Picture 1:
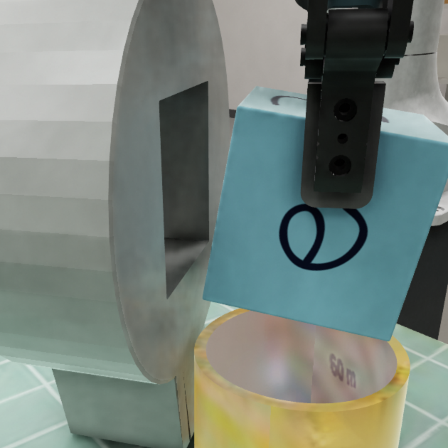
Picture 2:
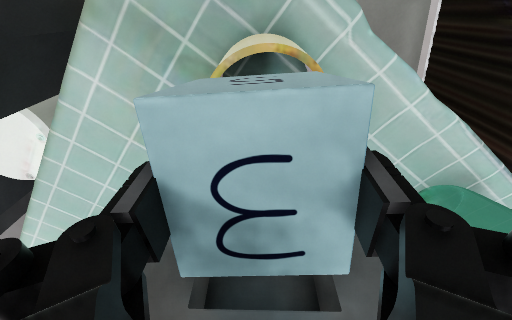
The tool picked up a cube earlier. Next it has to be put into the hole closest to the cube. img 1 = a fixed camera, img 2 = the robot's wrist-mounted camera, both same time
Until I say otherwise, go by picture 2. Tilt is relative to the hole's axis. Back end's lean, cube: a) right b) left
b

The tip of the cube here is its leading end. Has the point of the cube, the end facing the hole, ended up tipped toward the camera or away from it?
Toward the camera

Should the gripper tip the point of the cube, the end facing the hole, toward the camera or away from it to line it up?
Away from it
